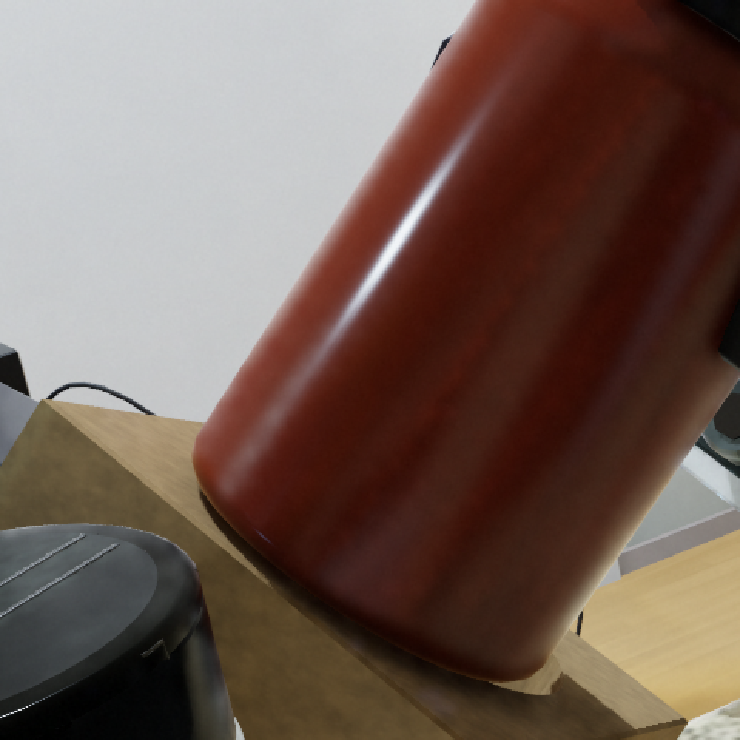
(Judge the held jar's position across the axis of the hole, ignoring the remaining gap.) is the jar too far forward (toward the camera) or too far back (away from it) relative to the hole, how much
too far forward, 15.3 mm
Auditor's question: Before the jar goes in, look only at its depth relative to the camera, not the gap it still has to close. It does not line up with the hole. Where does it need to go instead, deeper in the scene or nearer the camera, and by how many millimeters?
Deeper in the scene, 15.3 mm
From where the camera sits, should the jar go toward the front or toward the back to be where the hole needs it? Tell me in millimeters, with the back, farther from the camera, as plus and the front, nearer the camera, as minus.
+15.3 mm
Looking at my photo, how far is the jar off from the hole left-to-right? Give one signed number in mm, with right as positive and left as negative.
-5.9 mm
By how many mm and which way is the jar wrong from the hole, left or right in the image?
5.9 mm left
